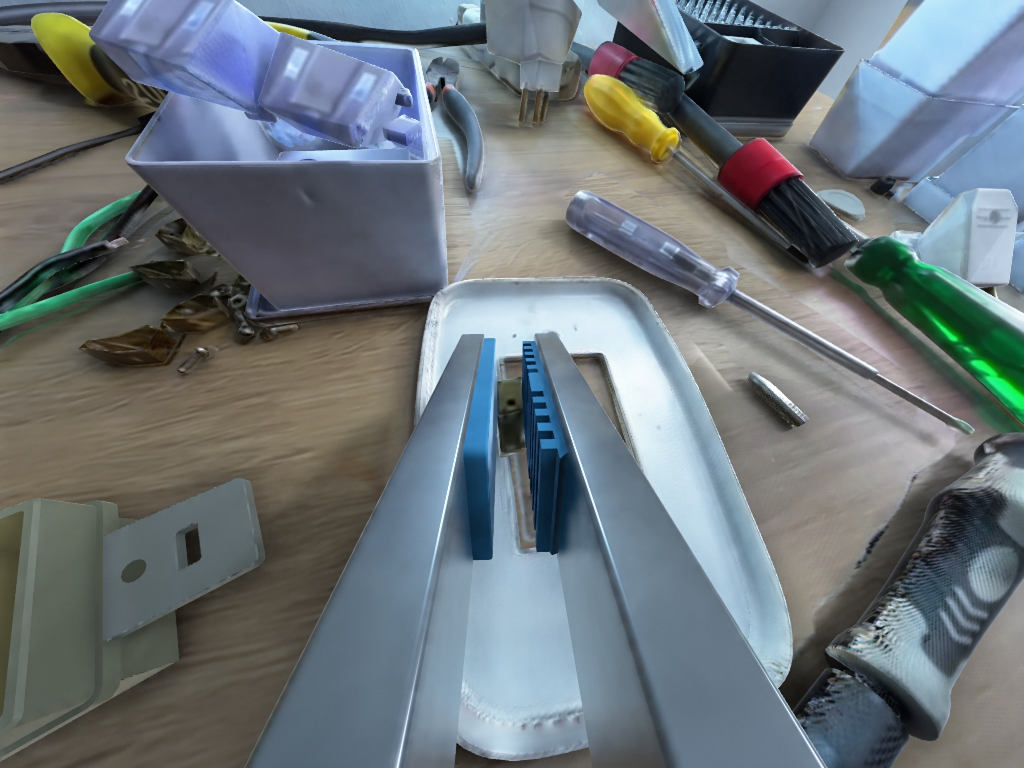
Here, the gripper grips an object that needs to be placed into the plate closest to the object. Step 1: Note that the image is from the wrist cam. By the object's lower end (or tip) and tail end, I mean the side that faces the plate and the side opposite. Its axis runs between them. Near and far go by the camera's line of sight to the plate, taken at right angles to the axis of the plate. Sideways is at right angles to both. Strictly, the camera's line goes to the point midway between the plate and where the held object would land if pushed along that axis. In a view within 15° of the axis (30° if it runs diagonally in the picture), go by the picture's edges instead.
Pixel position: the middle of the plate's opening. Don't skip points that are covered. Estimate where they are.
[574, 428]
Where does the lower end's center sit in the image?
[509, 421]
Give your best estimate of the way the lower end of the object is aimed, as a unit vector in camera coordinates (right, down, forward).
[-0.10, 0.45, 0.89]
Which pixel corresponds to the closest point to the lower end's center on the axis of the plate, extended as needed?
[576, 425]
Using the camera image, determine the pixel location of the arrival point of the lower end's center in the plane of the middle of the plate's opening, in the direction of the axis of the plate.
[508, 424]
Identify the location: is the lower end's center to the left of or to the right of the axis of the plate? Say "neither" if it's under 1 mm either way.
left
